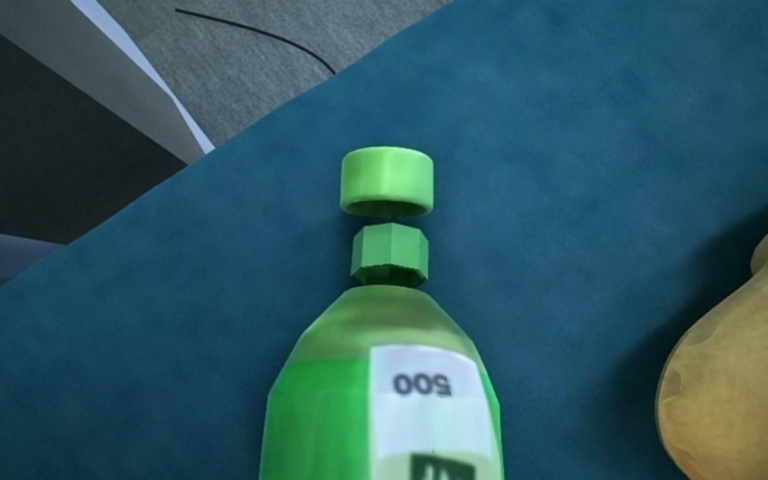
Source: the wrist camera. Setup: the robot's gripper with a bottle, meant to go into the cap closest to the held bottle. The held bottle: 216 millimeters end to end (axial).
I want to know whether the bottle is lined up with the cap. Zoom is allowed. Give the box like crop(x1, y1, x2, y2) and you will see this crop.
crop(160, 20, 560, 420)
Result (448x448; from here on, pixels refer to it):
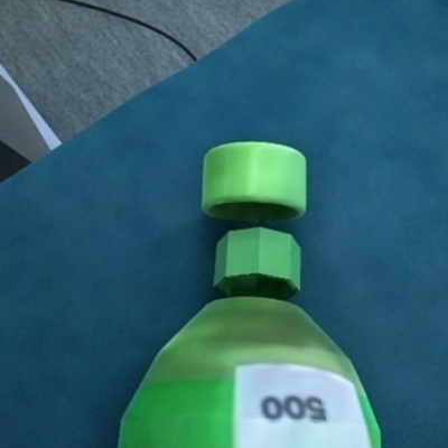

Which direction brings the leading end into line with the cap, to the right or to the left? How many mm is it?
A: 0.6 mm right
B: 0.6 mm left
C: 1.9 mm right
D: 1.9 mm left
D

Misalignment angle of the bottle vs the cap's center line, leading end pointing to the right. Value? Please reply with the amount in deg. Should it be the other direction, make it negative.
0.8

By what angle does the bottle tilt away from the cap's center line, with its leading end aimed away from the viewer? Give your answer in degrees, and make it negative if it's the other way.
16.3

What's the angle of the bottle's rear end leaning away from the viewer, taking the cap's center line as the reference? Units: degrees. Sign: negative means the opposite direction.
-16.3

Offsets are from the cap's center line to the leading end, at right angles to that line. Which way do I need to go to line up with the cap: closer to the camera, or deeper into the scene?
Closer to the camera.

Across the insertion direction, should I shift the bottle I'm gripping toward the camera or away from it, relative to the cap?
I should shift it toward the camera.

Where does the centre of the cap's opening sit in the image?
(253, 211)

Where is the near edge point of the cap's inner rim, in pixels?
(253, 200)

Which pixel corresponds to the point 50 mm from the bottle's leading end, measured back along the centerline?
(250, 415)

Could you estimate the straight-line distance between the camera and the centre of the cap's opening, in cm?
14.6 cm

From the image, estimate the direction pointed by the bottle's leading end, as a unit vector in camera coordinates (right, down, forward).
[0.05, -0.91, 0.42]

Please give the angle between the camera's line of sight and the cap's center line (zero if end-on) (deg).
77.6°

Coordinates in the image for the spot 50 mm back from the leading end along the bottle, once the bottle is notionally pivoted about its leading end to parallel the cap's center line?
(252, 413)

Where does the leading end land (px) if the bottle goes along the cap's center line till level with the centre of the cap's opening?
(259, 217)
